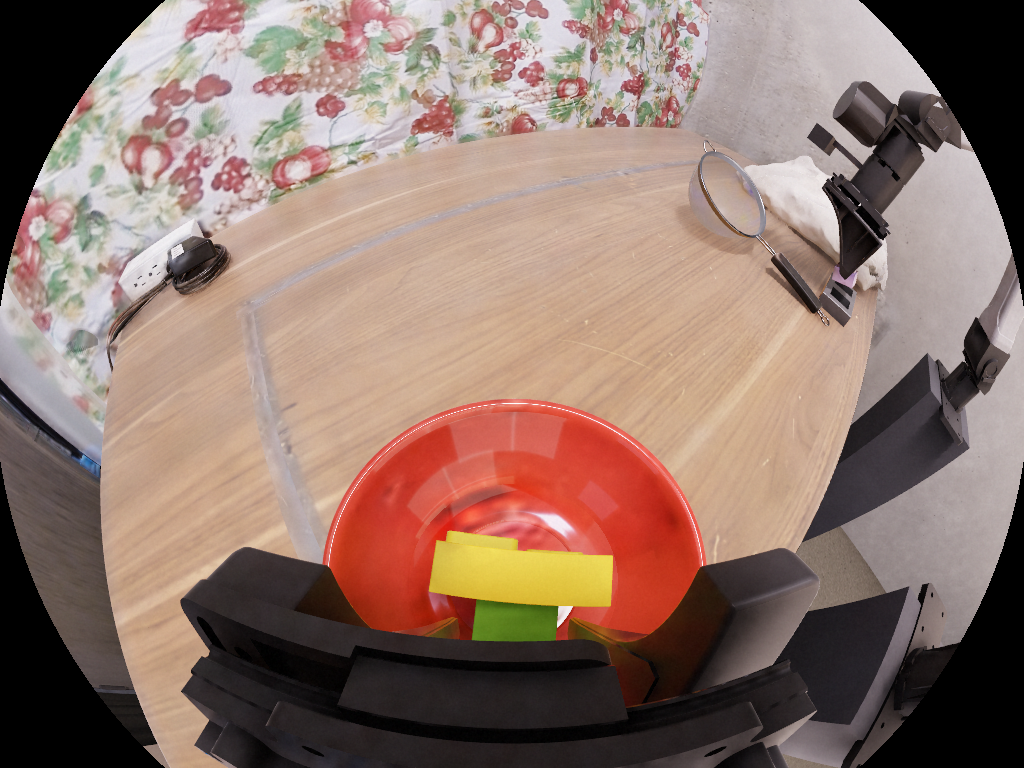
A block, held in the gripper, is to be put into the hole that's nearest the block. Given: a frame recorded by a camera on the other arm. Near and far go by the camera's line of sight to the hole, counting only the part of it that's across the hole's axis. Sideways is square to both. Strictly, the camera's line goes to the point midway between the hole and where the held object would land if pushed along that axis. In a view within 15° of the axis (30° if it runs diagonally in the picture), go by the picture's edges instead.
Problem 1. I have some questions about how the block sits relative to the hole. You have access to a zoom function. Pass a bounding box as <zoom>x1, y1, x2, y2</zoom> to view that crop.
<zoom>790, 240, 890, 340</zoom>
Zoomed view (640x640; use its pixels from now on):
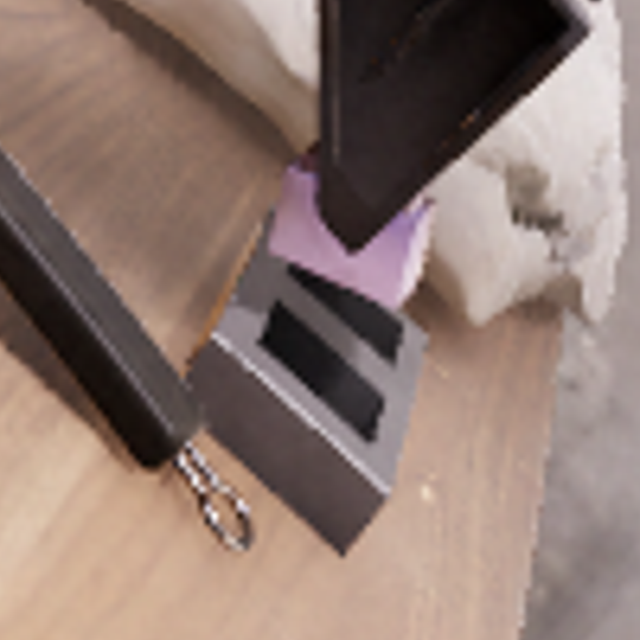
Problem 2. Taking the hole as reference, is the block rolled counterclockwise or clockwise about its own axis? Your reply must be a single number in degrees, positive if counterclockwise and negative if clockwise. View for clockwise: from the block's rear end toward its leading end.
-7
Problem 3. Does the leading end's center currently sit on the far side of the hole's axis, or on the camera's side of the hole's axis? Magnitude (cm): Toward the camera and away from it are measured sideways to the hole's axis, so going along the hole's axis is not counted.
Hard to tell from this view: probably between 0.3 cm to the far side and 2.2 cm to the far side. A closer look or another angle would help.
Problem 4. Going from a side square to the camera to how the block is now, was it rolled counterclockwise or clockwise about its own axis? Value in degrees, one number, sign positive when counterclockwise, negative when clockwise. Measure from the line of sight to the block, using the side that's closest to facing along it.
-8
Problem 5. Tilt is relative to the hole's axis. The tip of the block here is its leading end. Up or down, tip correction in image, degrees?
Up 20°
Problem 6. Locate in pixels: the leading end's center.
(343, 266)
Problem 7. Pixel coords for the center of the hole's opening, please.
(323, 371)
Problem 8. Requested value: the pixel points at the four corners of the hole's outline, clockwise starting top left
(276, 298), (386, 397), (372, 448), (256, 343)
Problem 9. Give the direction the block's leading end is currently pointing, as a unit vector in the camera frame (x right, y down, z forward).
[0.12, 0.79, 0.60]
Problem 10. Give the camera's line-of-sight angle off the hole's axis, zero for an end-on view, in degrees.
71°
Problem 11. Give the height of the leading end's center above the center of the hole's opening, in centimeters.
2.0 cm
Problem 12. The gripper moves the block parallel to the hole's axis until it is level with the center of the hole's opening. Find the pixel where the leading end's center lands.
(298, 333)
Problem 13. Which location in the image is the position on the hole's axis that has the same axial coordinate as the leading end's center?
(370, 303)
